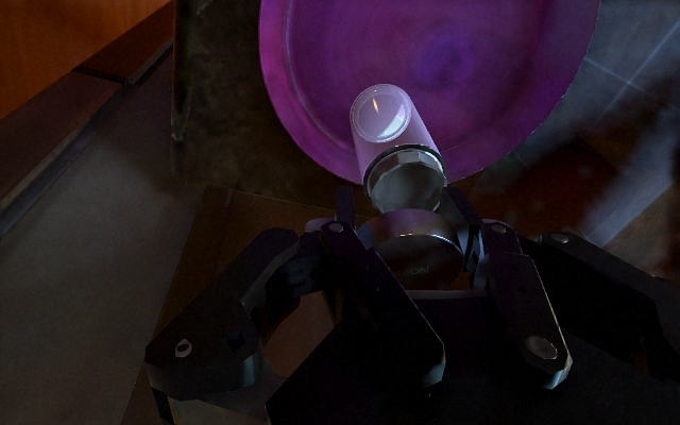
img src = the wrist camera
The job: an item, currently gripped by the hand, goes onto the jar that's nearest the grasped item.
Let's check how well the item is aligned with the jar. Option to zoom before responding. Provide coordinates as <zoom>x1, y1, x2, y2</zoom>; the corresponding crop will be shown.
<zoom>300, 100, 540, 340</zoom>
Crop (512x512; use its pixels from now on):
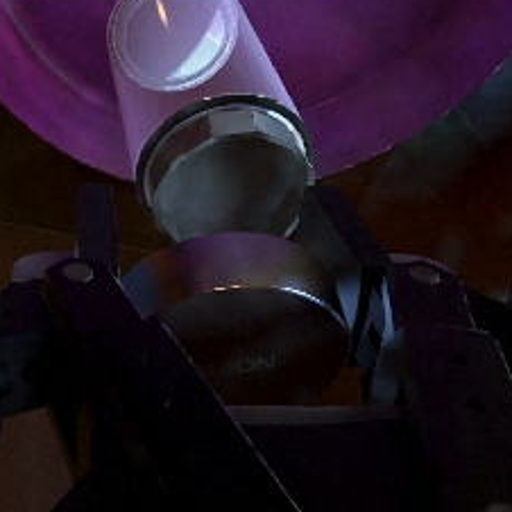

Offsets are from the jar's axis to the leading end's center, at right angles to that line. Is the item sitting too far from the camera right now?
No

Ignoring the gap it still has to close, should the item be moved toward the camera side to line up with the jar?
No

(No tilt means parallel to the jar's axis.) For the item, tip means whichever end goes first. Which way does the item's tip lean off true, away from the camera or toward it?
Toward

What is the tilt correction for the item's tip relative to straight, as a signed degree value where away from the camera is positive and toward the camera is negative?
+4°

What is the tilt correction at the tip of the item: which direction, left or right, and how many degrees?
Left, 4°

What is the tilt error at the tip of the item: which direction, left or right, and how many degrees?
Right, 4°
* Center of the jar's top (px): (234,200)
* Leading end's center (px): (219,311)
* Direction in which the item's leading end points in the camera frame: [-0.02, -0.71, 0.70]
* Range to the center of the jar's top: 17.9 cm
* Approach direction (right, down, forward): [-0.07, -0.65, 0.76]
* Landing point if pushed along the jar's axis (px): (187,197)
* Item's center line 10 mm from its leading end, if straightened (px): (230,350)
